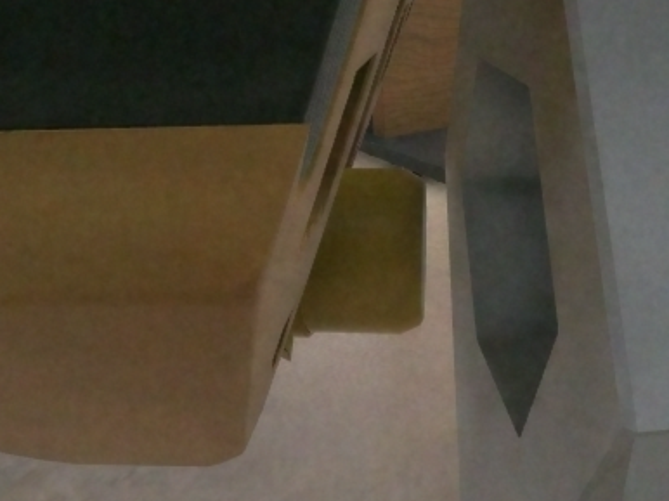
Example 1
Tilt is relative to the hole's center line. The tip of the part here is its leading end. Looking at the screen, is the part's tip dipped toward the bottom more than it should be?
Yes
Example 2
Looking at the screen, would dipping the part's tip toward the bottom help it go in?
No
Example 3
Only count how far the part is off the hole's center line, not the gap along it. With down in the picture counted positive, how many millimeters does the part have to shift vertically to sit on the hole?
-0.7 mm
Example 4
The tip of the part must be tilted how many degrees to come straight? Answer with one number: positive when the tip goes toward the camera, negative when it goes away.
-9°
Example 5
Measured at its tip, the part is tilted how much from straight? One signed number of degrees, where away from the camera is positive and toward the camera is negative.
-9°
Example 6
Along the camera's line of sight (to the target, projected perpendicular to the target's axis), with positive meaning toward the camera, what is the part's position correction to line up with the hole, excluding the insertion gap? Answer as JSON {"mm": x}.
{"mm": 4.6}
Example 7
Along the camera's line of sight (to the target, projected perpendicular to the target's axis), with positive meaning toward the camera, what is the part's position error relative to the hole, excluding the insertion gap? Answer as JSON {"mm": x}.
{"mm": -4.6}
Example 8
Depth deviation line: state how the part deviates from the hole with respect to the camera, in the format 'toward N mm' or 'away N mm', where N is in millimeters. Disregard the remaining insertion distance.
away 4.6 mm
